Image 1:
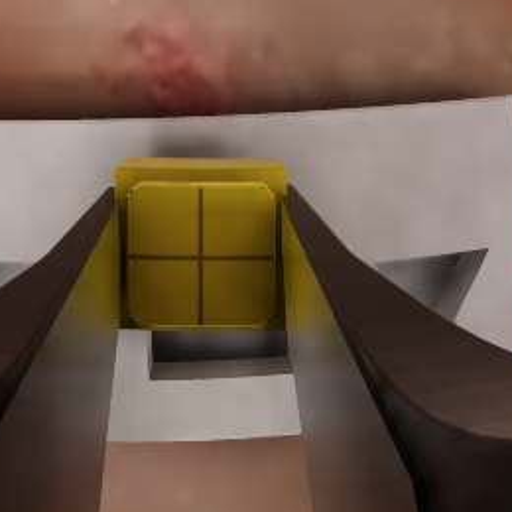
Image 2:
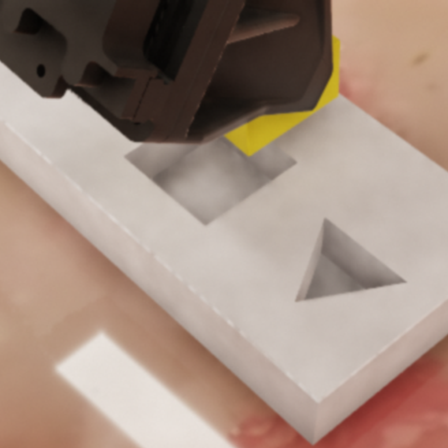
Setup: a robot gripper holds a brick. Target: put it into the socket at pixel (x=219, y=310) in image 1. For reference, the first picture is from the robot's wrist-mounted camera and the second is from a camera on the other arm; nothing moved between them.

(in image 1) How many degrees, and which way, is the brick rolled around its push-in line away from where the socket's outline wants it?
3° clockwise.

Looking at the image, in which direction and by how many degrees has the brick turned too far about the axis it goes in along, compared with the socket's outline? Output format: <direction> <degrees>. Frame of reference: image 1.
clockwise 3

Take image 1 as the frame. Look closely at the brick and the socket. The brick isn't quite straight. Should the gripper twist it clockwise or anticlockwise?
anticlockwise

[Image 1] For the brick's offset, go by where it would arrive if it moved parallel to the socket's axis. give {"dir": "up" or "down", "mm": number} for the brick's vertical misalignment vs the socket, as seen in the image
{"dir": "up", "mm": 19.2}

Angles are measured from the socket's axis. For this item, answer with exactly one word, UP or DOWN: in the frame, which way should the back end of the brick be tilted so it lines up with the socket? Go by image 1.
UP

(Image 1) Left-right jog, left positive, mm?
-4.0 mm
